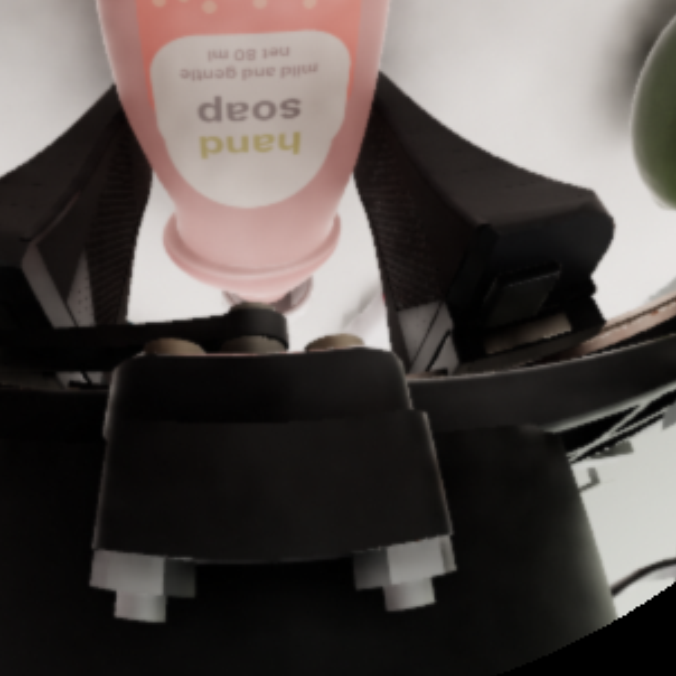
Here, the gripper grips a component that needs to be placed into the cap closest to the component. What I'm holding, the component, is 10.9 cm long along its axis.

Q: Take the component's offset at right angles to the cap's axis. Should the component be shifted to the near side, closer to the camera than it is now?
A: No
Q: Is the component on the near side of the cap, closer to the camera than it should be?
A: Yes
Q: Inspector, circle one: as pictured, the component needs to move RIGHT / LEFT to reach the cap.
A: Right
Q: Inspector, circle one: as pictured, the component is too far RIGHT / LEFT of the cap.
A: Left
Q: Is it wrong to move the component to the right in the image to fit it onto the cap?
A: No
